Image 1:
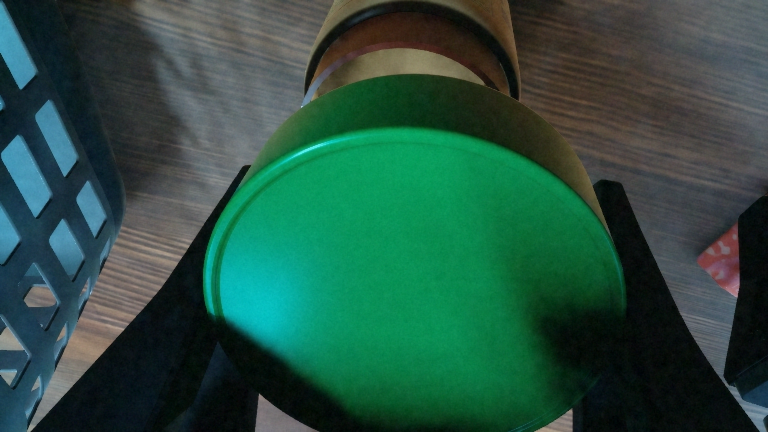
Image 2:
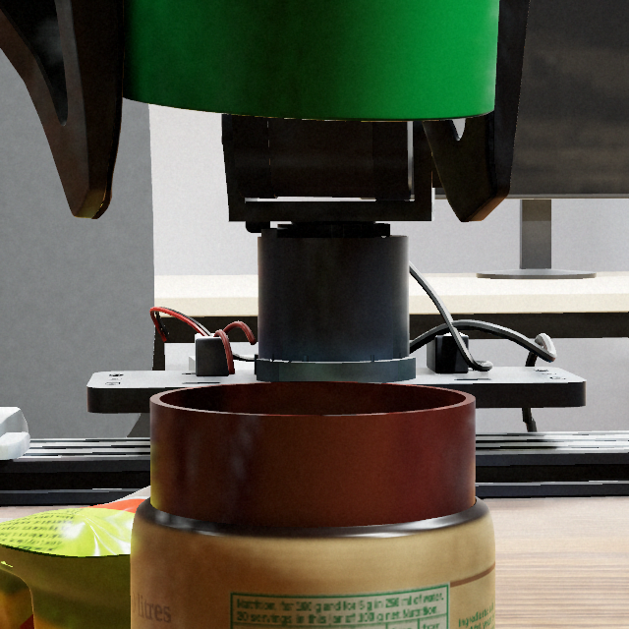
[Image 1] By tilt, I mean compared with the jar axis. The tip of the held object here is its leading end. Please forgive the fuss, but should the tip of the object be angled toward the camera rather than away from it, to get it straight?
Yes
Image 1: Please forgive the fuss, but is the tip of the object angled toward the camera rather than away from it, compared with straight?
No
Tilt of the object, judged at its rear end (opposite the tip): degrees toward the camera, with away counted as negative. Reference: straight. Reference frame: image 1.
9°
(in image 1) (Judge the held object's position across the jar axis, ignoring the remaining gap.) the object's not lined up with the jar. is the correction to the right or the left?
to the left
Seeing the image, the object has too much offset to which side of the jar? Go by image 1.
The right
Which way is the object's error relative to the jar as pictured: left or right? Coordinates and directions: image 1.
Right
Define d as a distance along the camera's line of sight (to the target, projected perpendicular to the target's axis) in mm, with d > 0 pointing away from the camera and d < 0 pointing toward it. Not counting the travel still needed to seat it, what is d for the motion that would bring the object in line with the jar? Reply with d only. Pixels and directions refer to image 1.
13.4
